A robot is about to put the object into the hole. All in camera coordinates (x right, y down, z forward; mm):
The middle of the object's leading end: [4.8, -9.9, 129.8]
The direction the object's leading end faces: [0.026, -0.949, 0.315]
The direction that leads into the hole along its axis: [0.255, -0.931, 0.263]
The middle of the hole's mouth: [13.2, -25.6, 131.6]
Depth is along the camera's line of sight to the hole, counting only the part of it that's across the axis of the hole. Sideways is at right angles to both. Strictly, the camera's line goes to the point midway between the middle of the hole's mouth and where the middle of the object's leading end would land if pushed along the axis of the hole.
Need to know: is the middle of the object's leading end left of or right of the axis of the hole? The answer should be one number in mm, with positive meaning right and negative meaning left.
-4.0
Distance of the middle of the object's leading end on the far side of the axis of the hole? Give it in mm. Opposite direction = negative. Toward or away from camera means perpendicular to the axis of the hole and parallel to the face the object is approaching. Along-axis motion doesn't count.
2.7
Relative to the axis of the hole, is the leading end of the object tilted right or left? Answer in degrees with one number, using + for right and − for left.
-13.2
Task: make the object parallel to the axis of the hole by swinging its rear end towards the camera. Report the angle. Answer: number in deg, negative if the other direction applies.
-3.2
